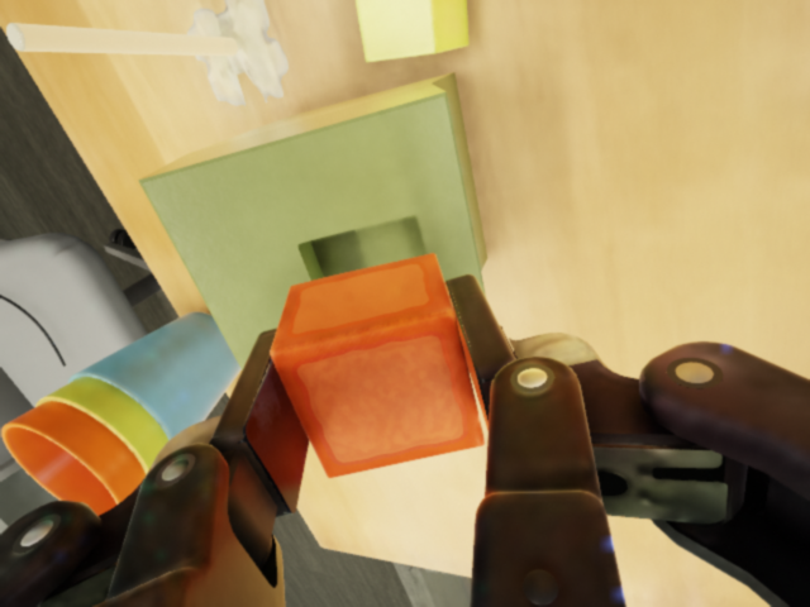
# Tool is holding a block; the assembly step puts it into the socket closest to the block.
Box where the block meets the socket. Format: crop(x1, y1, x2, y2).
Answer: crop(170, 60, 540, 430)
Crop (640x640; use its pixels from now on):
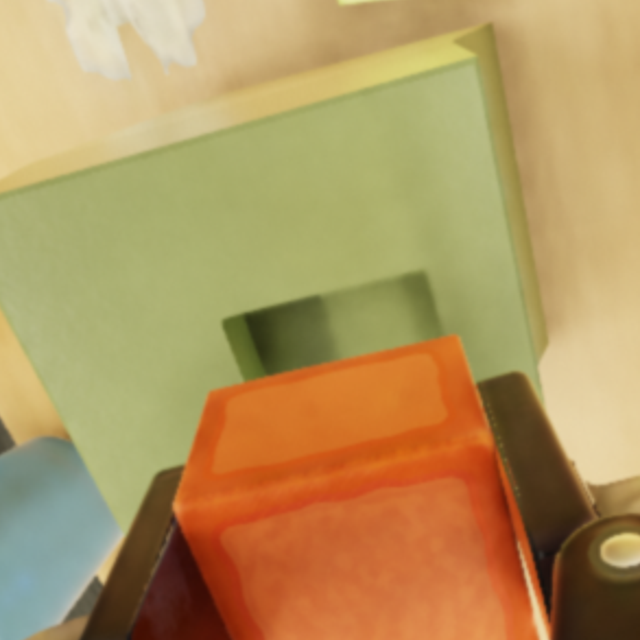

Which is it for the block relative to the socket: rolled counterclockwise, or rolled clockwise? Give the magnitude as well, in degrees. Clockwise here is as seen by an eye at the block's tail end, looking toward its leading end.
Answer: 1° clockwise

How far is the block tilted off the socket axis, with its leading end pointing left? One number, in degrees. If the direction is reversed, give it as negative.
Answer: +1

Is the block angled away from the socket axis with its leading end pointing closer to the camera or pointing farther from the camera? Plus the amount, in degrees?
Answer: 0°

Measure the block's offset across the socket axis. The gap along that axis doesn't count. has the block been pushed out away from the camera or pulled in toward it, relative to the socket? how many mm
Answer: pulled in toward the camera, 3.1 mm

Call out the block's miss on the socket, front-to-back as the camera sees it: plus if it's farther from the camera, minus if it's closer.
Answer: -3.1 mm

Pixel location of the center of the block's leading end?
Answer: (365, 467)

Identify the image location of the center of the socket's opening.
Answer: (352, 386)

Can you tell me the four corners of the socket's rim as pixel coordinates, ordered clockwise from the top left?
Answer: (219, 319), (426, 264), (472, 446), (288, 492)

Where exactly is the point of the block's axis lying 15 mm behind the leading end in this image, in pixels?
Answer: (368, 526)

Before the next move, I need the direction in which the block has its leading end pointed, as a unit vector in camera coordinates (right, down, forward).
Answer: [-0.07, -0.48, 0.87]

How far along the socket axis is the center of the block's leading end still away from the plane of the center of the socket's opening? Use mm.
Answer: 34.2 mm

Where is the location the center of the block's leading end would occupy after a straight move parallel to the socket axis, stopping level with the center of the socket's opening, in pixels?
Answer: (363, 372)

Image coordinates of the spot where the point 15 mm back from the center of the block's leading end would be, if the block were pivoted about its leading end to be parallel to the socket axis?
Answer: (366, 526)
